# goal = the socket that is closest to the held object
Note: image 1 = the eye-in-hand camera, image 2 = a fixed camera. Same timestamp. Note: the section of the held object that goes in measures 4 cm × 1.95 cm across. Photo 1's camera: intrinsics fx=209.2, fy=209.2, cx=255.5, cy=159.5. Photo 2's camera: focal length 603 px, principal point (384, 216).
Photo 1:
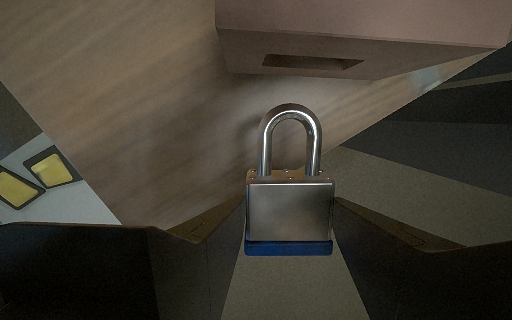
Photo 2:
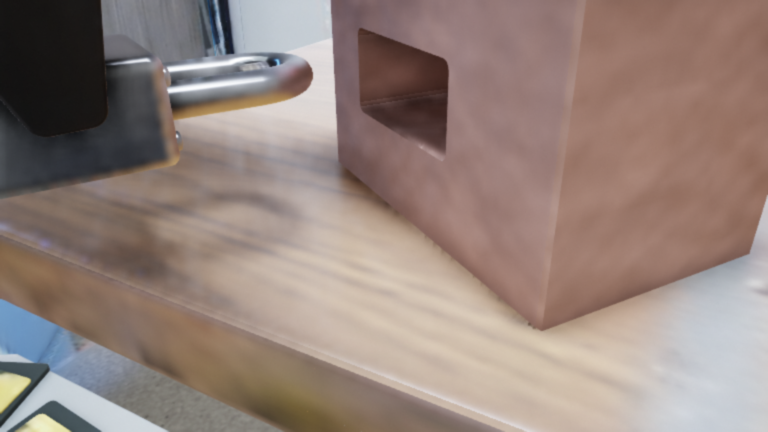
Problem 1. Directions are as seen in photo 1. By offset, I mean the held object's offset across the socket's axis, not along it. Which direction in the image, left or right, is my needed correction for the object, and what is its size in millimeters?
Right, 6.8 mm

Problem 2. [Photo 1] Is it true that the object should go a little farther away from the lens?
Yes

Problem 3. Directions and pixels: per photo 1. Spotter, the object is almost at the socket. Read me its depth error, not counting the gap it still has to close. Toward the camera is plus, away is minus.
+7.0 mm

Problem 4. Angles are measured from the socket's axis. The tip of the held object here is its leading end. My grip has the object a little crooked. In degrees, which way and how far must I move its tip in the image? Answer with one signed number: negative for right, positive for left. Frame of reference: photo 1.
-2°
